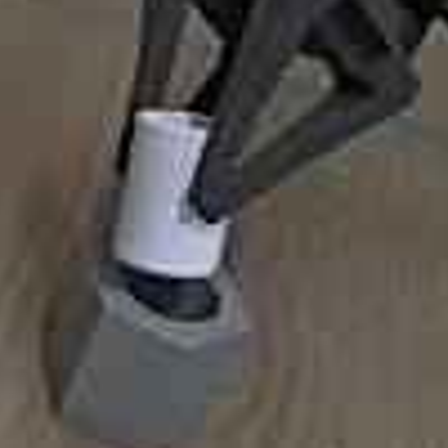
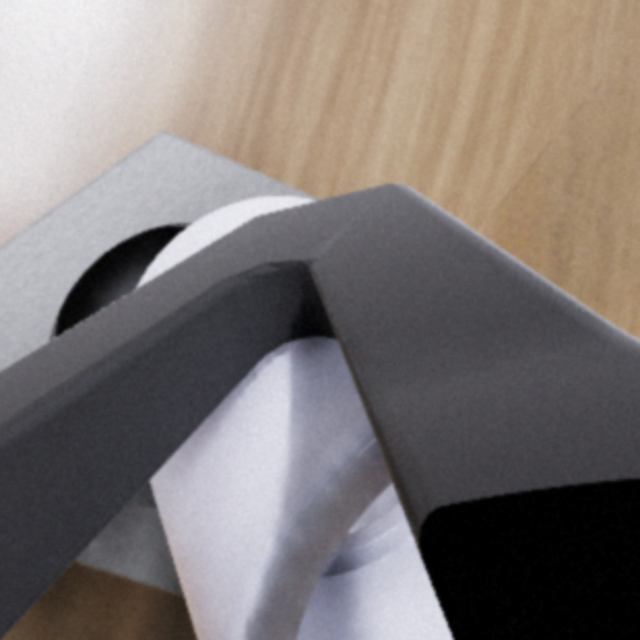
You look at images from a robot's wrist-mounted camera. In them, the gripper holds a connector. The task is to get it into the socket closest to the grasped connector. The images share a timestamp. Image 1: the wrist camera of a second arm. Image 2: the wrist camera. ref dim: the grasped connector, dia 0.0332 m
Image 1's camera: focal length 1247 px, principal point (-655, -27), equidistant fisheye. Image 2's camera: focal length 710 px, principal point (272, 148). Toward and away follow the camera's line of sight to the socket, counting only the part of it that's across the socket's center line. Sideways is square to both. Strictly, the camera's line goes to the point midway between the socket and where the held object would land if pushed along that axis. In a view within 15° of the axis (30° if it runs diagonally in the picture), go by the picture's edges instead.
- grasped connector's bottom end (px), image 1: (164, 261)
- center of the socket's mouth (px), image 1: (170, 287)
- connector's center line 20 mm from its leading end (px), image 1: (177, 196)
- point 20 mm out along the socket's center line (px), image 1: (193, 232)
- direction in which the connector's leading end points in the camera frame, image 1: [-0.07, 0.99, 0.10]
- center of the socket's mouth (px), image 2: (191, 362)
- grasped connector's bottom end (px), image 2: (263, 334)
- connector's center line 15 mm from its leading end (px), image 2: (315, 398)
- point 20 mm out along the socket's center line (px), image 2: (218, 396)
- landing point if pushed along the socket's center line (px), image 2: (244, 323)
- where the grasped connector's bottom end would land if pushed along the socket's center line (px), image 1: (151, 291)
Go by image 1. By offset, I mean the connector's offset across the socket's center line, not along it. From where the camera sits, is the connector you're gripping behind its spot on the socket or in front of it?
In front
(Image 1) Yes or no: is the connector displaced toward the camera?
Yes
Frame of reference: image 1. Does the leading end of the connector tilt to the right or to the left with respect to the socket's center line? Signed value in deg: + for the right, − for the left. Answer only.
11
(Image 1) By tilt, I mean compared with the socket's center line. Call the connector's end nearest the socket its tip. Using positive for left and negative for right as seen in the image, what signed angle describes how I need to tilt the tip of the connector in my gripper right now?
11°
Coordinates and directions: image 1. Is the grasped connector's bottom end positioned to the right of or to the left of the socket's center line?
left
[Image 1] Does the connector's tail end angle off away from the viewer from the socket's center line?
yes
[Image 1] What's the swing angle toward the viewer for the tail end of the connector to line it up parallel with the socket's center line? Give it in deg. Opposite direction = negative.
14
